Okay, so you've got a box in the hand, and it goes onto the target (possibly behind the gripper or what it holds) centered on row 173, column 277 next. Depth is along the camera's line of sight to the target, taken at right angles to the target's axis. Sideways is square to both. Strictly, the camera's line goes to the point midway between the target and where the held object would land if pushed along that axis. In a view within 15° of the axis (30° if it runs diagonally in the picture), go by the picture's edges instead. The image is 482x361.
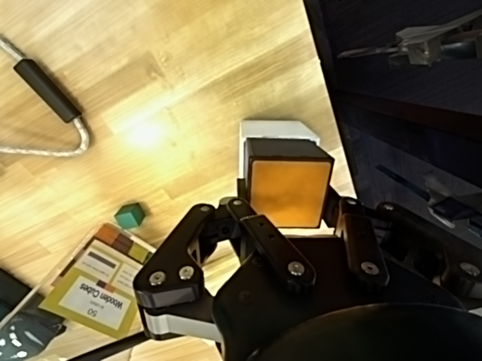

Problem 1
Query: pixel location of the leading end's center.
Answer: [274, 167]
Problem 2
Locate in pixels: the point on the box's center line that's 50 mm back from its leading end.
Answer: [286, 193]
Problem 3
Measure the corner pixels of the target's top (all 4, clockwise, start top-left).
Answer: [240, 136], [321, 137], [308, 204], [239, 204]
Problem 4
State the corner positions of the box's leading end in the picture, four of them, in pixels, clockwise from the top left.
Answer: [245, 136], [309, 138], [300, 194], [243, 193]
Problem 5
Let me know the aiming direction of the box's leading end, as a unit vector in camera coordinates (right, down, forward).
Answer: [-0.01, -0.41, 0.91]
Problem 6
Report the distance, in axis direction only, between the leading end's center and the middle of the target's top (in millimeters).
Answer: 9.8 mm
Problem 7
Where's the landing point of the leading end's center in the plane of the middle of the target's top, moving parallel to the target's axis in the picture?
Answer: [273, 163]
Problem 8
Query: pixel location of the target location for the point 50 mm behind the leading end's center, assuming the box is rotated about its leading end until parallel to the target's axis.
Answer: [285, 196]
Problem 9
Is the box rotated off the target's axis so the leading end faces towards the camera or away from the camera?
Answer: Away
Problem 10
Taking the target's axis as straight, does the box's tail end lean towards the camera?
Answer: Yes
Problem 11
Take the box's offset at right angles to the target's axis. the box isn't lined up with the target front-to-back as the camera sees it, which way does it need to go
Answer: back, away from the camera
